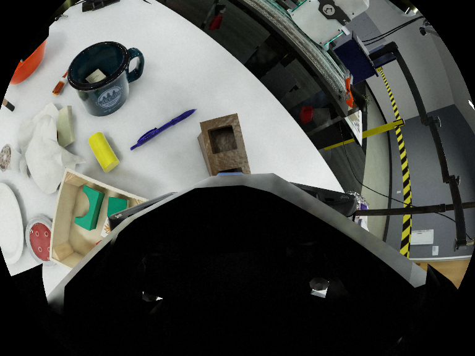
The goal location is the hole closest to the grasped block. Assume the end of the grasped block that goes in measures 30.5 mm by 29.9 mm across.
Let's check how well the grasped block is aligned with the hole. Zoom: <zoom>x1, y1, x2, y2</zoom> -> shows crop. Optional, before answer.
<zoom>190, 140, 290, 240</zoom>
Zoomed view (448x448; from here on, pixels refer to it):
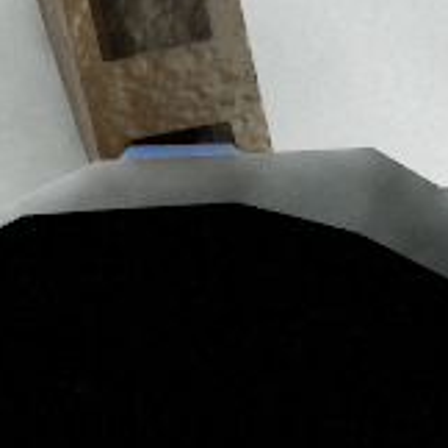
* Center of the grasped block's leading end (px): [183, 199]
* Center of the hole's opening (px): [188, 184]
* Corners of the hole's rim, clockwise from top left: [121, 142], [231, 117], [255, 227], [148, 249]
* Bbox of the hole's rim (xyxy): [121, 117, 255, 249]
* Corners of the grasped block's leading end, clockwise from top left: [125, 146], [235, 141], [240, 251], [132, 256]
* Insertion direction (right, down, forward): [0.05, -0.20, 0.98]
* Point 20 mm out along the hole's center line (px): [183, 200]
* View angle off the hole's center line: 13°
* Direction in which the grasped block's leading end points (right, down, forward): [-0.03, -0.10, 0.99]
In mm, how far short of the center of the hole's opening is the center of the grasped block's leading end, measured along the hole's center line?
Can't tell exactly from nearly end-on: probably 14 to 39 mm. A look from the side would settle it.
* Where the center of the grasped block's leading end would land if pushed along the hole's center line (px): [190, 180]
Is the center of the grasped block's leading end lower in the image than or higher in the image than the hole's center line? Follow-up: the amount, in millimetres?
Higher, 2 mm
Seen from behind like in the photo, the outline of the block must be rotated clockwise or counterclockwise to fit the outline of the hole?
counterclockwise
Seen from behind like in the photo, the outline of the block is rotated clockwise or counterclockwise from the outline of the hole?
clockwise
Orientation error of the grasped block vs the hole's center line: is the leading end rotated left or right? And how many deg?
Hard to tell from this view: somewhere between 21° left and 8° right. A closer look or another angle would help.
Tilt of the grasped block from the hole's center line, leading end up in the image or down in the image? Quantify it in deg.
Can't tell exactly from this view: probably between 14° up and 15° down. I'd look again from closer, or from another side.
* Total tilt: 7°
